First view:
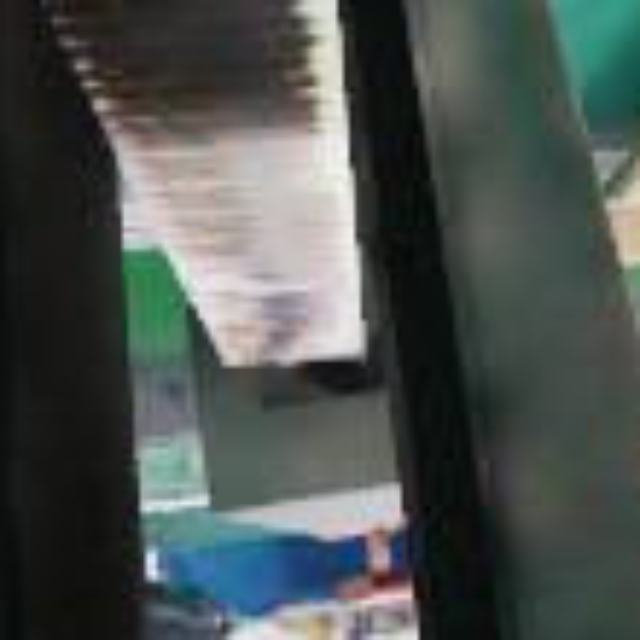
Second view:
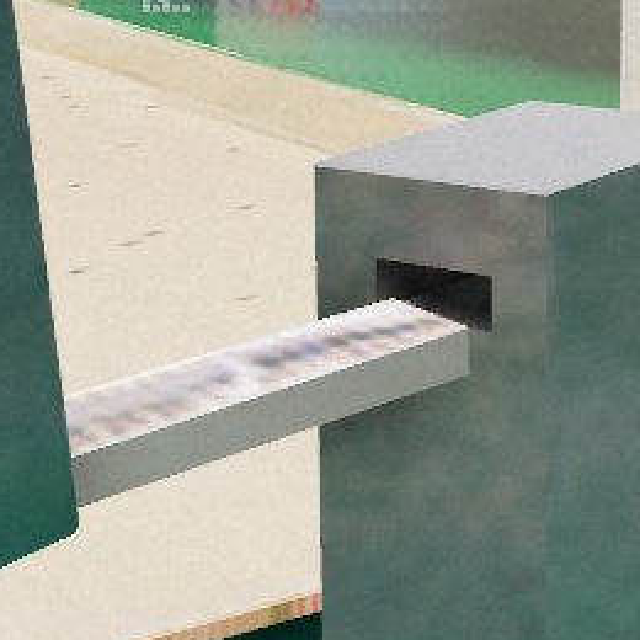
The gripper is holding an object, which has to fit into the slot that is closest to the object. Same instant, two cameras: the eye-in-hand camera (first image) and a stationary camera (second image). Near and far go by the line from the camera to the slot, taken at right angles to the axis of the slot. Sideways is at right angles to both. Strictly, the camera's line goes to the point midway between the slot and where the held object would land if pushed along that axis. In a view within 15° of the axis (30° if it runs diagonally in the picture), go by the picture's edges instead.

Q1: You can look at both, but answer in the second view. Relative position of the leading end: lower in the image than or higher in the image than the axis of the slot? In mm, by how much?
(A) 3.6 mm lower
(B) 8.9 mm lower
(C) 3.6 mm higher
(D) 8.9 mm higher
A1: A
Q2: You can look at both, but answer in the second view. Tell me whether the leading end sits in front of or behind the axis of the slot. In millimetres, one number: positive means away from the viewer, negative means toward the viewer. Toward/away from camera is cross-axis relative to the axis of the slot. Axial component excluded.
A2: -0.7
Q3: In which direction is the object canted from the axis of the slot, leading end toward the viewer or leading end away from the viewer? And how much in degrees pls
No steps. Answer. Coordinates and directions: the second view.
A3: Toward, 13 degrees
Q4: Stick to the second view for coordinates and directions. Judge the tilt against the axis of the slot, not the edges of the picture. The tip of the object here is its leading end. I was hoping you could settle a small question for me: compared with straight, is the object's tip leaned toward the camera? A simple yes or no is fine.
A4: Yes
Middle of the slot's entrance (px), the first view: [329, 368]
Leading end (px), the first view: [293, 335]
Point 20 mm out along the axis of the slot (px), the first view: [264, 331]
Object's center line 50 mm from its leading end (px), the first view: [240, 125]
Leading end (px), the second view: [436, 333]
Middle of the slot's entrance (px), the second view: [432, 294]
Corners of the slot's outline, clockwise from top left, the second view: [375, 258], [491, 276], [491, 332], [375, 311]
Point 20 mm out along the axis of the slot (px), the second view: [307, 341]
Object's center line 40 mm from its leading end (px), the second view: [95, 440]
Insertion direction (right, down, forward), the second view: [0.65, -0.18, 0.74]
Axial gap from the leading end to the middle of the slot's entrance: 2.7 mm
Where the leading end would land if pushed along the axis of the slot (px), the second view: [451, 327]
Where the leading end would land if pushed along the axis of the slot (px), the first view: [301, 340]
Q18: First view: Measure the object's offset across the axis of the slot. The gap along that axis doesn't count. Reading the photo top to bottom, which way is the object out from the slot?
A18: Toward the top
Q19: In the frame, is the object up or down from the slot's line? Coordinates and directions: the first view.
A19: It's up from the line in the frame.
